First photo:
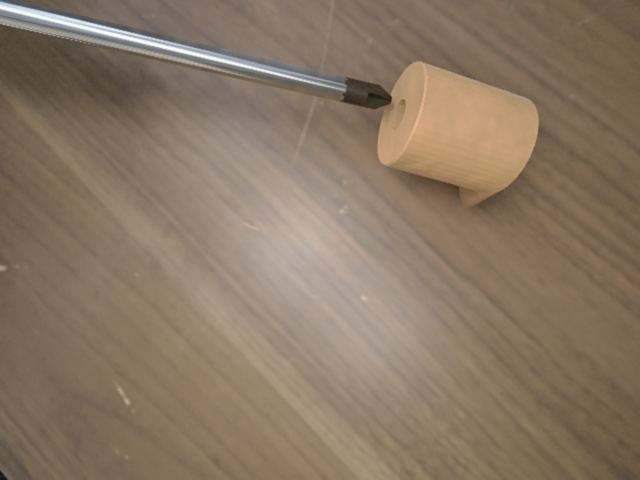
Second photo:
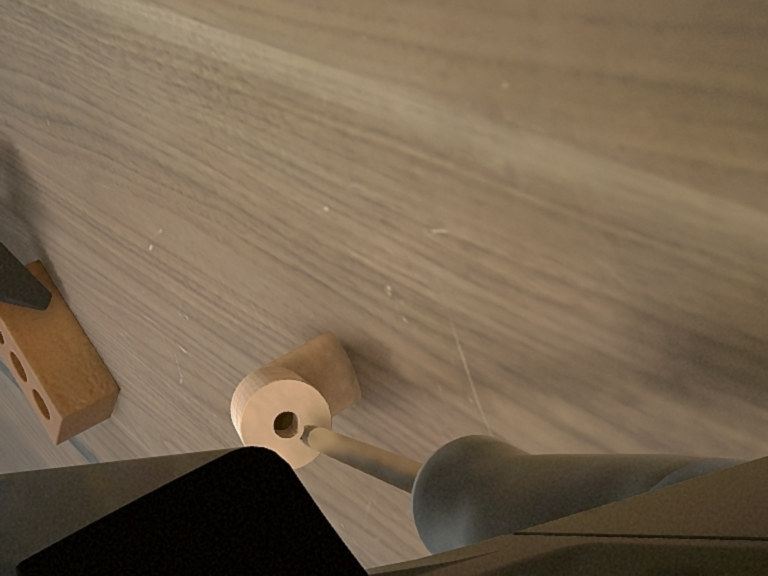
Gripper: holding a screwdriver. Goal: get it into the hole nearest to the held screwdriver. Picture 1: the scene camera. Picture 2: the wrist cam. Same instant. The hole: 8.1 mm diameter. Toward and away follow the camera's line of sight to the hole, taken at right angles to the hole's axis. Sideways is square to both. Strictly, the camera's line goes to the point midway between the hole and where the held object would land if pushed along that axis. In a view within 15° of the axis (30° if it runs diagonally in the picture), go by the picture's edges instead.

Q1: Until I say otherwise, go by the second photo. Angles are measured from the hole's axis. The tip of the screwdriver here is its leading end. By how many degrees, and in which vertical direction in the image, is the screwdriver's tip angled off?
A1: 4.4° down

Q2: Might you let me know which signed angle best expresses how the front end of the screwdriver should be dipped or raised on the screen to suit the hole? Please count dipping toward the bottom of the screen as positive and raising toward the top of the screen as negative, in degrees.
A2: -4.4°

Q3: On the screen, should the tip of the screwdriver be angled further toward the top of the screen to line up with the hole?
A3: Yes

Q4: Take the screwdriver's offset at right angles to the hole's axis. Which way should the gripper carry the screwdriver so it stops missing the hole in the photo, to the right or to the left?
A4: It should carry it to the left.

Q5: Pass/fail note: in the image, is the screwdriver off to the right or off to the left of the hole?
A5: Off to the right

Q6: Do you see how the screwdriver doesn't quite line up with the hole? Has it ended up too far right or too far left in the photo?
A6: It's ended up too far right.

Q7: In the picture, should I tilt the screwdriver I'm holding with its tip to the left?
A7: No

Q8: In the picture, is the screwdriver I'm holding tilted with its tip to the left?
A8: Yes

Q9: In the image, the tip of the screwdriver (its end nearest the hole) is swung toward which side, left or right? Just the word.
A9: left

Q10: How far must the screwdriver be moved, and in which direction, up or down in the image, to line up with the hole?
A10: 2.7 mm up
